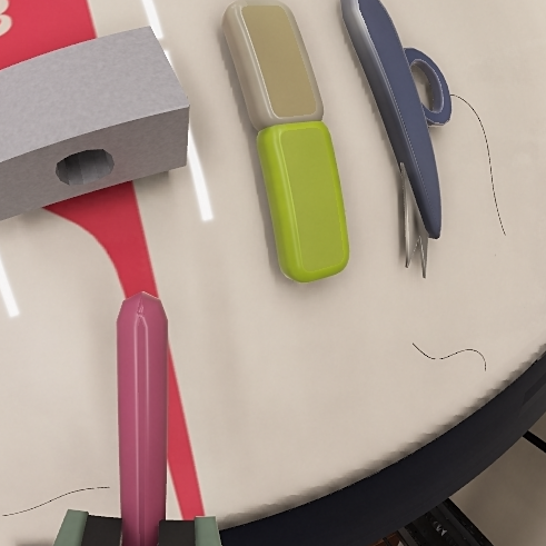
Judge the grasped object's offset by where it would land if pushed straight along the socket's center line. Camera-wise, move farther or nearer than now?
Farther
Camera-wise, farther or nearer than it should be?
Nearer
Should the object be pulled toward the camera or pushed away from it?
pushed
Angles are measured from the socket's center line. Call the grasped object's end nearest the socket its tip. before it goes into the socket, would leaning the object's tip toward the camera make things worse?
yes
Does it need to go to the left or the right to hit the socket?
left
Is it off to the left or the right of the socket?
right
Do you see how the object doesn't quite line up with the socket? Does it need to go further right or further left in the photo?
It needs to go further left.
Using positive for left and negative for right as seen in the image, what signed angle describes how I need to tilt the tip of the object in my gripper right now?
14°
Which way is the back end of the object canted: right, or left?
It's canted left.
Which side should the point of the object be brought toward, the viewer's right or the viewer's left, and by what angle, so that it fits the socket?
The viewer's left, 14°
